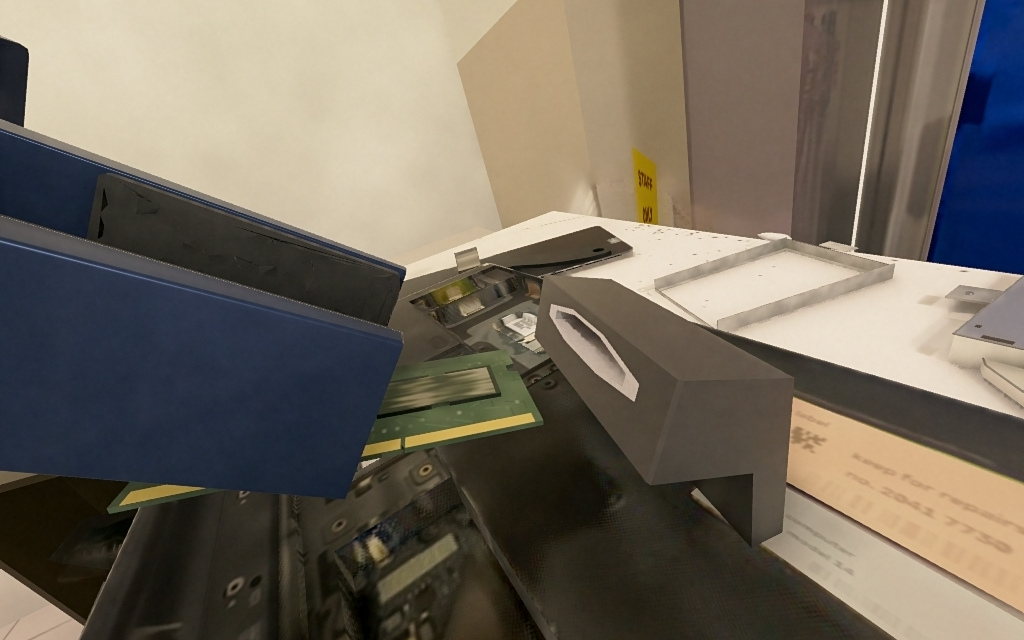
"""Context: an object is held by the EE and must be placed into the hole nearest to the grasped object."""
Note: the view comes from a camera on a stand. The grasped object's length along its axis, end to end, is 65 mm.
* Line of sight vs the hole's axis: 63°
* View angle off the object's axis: 78°
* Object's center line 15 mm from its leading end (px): [450, 393]
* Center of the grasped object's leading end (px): [521, 380]
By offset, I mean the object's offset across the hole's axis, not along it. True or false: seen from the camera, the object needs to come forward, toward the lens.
True
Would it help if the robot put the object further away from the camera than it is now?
No
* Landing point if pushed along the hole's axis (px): [576, 379]
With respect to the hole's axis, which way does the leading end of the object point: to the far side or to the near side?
Near side
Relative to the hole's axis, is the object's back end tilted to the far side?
Yes
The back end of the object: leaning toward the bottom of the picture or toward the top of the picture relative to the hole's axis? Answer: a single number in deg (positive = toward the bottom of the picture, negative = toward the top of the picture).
9
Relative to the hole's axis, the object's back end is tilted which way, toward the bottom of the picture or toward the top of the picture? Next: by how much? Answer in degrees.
Down, 9°
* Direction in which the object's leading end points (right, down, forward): [0.97, -0.14, 0.21]
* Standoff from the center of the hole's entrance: 12.7 mm
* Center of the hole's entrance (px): [584, 339]
